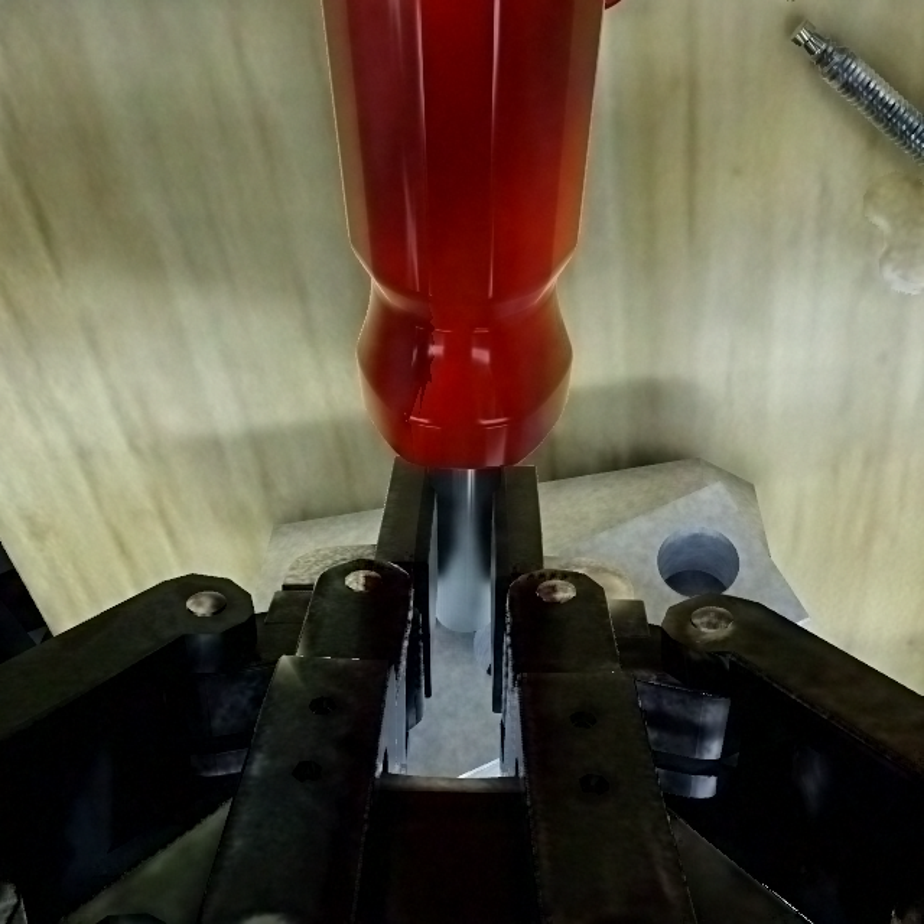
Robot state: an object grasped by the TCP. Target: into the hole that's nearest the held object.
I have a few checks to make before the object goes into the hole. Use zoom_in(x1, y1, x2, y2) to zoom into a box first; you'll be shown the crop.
zoom_in(240, 420, 570, 750)
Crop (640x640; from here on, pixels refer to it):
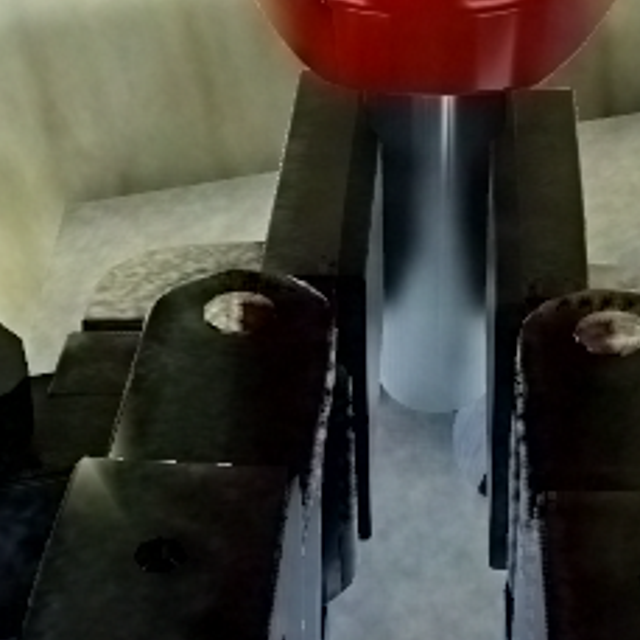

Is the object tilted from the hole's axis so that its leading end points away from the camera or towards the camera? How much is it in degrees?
Towards, 8°

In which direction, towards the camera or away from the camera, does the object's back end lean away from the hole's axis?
Away

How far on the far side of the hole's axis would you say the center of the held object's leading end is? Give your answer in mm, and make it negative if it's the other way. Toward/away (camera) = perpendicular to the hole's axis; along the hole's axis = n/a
7.8

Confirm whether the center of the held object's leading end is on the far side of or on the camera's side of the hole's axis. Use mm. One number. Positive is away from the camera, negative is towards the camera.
7.8

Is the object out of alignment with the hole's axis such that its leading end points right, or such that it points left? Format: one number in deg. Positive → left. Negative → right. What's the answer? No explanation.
9

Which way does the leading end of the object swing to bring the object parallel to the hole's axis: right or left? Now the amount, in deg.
Right, 9°

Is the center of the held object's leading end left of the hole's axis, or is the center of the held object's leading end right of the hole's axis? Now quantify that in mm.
Left, 6.6 mm

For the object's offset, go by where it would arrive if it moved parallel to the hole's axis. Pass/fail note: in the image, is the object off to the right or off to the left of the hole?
Off to the left

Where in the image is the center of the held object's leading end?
[436, 364]

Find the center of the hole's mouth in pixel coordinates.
[531, 433]

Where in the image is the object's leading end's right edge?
[496, 353]

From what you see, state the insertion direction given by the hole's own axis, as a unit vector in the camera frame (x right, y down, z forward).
[0.13, 0.53, 0.84]

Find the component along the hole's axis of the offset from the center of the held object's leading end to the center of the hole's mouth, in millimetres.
2.6 mm

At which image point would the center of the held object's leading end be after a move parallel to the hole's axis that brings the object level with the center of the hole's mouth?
[440, 376]

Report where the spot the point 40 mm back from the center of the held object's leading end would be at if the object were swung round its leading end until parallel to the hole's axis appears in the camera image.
[366, 142]
